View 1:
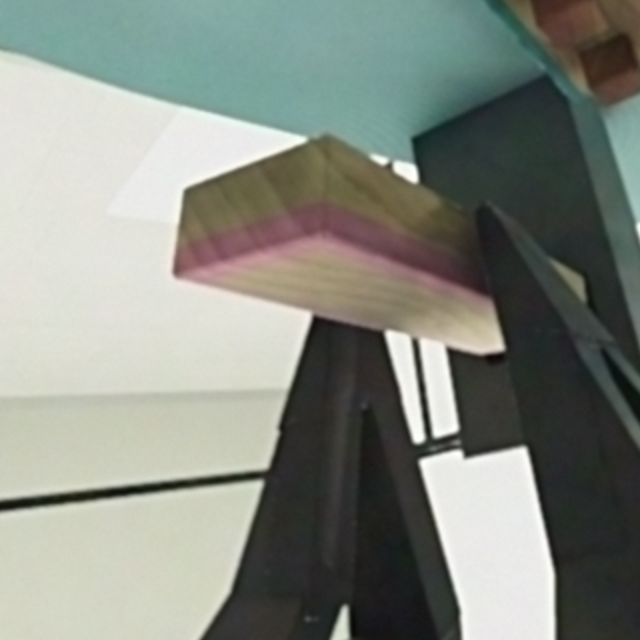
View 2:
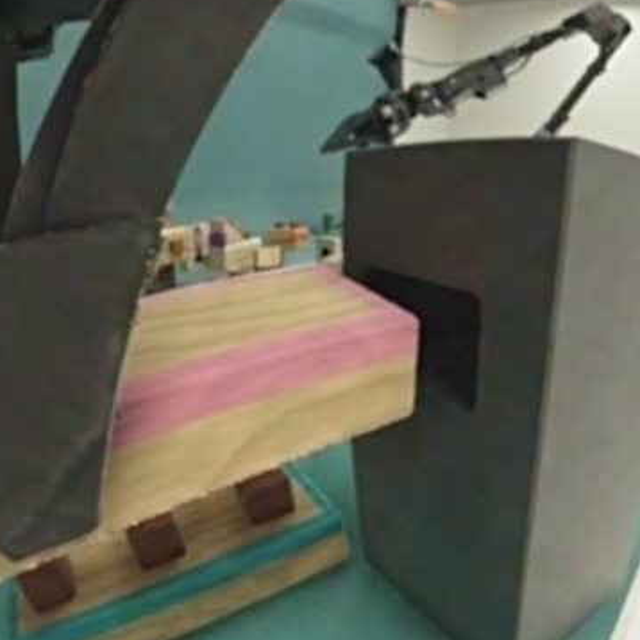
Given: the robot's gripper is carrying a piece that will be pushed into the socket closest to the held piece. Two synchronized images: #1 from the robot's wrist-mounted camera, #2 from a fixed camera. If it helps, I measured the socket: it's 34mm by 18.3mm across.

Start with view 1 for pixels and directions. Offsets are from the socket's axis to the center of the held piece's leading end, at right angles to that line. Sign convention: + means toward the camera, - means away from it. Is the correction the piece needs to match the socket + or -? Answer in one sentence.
The correction is -.
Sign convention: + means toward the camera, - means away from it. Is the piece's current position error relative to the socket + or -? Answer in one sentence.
The error is +.
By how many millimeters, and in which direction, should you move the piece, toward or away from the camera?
2.2 mm away from the camera
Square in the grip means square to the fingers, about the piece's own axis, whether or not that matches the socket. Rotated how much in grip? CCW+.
-7°
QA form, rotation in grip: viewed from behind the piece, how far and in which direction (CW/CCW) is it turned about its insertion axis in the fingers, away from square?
7° CW
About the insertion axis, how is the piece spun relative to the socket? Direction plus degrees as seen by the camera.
CW 7°
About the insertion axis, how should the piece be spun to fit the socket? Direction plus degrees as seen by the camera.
CCW 7°
